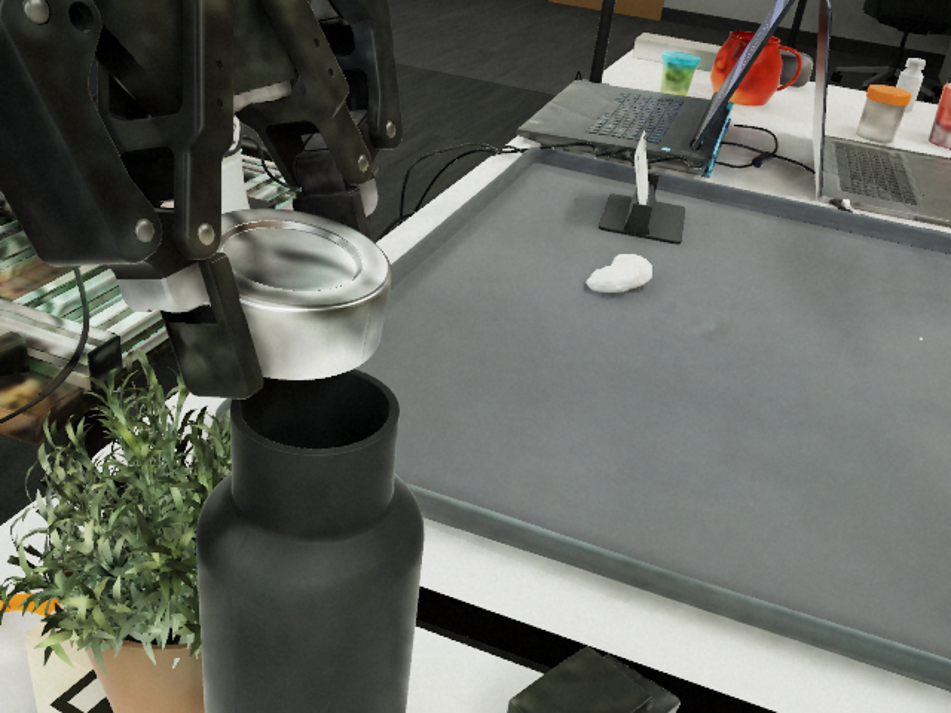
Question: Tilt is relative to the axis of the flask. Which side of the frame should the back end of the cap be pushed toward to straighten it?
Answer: Left
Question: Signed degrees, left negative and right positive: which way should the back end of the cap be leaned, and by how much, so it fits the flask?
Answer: -6°
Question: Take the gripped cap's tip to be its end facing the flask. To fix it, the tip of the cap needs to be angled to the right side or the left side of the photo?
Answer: It needs to be angled to the right side.
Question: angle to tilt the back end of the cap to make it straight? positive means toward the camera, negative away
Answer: -4°
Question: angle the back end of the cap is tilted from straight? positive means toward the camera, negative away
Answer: +4°
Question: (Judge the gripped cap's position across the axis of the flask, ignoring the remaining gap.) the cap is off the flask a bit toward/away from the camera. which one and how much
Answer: away, 8.2 mm
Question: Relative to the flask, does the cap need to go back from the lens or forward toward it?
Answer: Forward toward the lens, 8.2 mm.
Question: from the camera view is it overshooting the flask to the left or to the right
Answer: to the left
